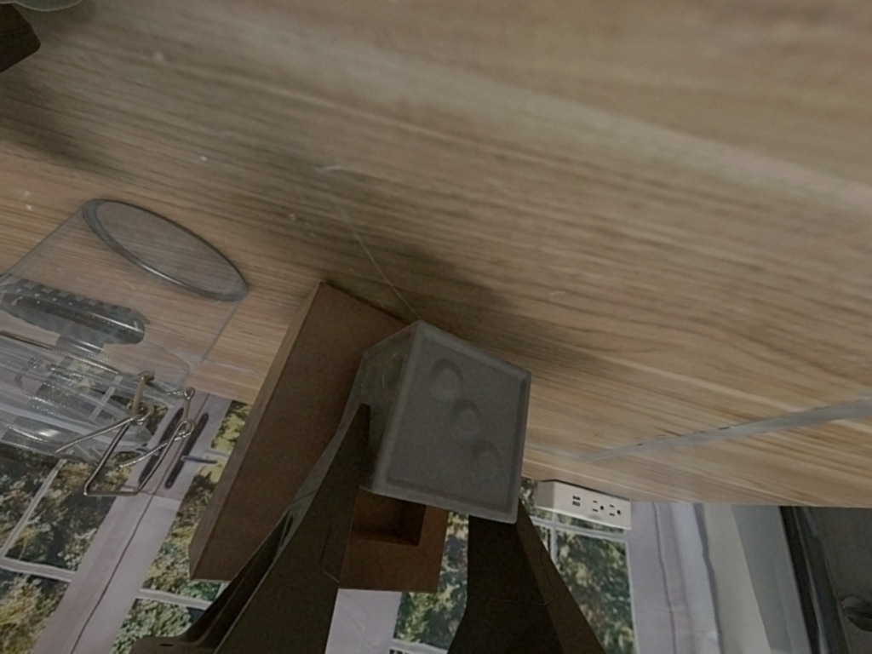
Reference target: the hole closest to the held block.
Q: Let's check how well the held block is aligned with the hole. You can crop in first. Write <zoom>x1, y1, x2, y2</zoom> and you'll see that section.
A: <zoom>250, 190, 660, 600</zoom>
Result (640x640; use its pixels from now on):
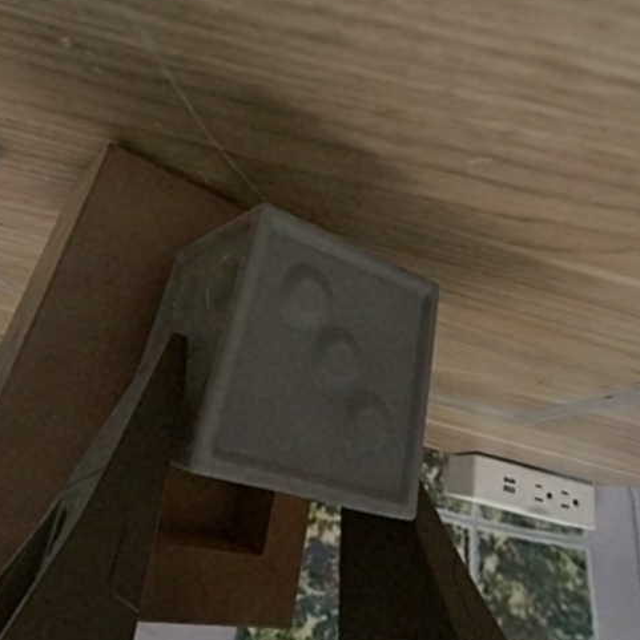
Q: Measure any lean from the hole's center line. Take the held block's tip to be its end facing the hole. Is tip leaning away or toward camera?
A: away
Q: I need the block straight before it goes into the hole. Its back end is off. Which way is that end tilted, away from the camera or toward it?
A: Toward the camera.
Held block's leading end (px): (232, 363)
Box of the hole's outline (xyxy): [89, 326, 296, 556]
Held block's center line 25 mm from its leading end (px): (272, 362)
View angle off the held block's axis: 25°
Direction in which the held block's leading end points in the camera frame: [-0.52, 0.25, 0.82]
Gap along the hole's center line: 13.6 mm
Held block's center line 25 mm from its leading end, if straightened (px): (279, 359)
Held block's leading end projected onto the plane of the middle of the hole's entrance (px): (211, 365)
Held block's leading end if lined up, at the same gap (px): (231, 444)
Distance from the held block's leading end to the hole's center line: 22.7 mm
